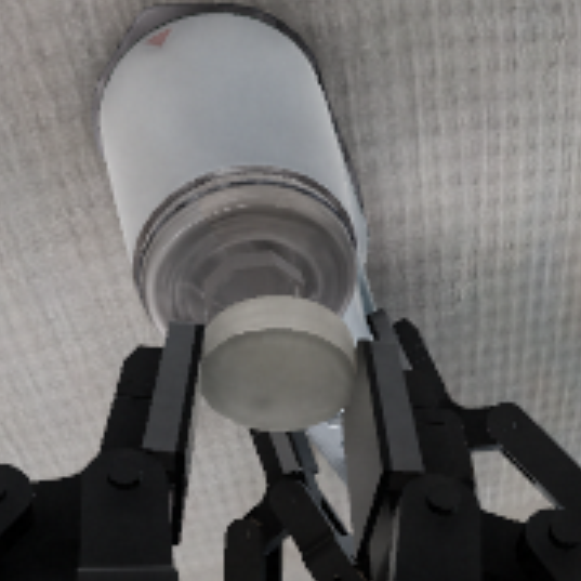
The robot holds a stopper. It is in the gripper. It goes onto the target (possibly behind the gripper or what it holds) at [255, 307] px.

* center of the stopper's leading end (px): (277, 352)
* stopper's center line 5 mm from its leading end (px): (277, 371)
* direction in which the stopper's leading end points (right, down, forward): [0.09, -0.66, 0.75]
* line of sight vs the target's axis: 39 deg
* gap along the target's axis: 28.5 mm
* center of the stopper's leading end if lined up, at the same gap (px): (273, 394)
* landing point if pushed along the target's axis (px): (258, 267)

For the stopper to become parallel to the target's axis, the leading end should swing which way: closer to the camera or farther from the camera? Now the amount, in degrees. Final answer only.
farther, 3 deg

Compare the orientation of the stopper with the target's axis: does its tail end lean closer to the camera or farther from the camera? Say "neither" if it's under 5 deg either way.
neither

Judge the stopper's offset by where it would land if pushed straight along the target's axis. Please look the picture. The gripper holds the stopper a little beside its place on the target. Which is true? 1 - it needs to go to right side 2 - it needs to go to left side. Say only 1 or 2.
2

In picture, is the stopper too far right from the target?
Yes

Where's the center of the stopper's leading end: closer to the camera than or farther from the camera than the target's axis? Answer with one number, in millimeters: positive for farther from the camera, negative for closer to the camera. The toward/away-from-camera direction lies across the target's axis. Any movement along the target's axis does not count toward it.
-11.1

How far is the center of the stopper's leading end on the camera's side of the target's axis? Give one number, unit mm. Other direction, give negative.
11.1

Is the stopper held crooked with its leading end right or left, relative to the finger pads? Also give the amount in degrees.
0 deg

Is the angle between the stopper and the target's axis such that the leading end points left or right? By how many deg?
right, 10 deg

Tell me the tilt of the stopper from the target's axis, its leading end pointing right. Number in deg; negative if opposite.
10
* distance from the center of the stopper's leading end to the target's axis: 11.4 mm
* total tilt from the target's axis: 11 deg
